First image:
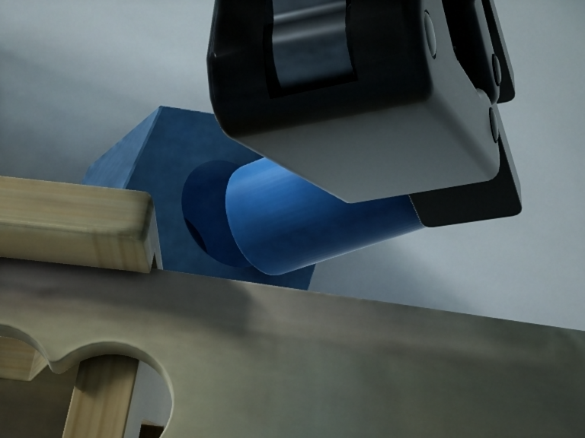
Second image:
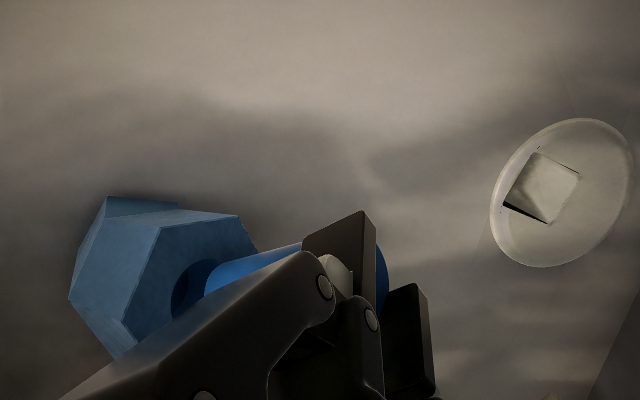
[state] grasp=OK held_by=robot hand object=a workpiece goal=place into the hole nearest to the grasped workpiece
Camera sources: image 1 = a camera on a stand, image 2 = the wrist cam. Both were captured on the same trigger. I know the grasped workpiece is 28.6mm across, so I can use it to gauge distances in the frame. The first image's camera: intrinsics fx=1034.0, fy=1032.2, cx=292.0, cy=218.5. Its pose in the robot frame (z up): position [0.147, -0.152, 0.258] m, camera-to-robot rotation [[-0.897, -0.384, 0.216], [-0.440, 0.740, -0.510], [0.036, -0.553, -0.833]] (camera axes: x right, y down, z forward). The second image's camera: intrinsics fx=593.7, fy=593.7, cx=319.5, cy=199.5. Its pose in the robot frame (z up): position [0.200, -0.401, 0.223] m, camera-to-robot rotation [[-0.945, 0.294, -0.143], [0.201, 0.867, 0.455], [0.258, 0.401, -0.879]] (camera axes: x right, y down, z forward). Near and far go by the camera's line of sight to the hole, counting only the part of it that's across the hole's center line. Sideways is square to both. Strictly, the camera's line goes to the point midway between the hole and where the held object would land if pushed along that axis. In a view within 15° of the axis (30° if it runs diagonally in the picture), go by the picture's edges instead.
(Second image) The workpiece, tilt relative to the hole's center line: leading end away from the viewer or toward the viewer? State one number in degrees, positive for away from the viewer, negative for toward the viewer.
-2

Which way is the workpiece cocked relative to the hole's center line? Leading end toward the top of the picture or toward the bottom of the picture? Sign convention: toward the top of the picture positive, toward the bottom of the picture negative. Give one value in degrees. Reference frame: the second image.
-19

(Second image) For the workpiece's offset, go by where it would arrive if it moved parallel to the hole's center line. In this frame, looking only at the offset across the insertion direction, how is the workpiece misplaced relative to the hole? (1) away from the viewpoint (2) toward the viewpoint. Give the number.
1

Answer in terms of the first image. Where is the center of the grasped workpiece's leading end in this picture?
[258, 221]

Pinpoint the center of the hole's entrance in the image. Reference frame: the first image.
[231, 213]

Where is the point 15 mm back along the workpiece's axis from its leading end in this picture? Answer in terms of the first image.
[308, 203]

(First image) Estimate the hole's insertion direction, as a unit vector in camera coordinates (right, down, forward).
[-0.59, 0.34, 0.73]

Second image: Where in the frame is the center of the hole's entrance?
[206, 299]

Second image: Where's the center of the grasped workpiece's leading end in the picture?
[232, 301]

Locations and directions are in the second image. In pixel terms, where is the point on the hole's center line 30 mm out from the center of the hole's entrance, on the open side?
[259, 314]

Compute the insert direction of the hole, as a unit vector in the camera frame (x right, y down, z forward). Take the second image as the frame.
[-0.71, -0.05, 0.70]

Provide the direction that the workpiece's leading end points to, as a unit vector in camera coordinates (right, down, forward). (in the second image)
[-0.78, 0.25, 0.57]

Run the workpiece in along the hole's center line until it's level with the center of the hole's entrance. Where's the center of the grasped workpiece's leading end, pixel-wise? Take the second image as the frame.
[218, 298]

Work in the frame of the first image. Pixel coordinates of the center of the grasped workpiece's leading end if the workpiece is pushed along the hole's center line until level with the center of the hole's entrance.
[240, 232]
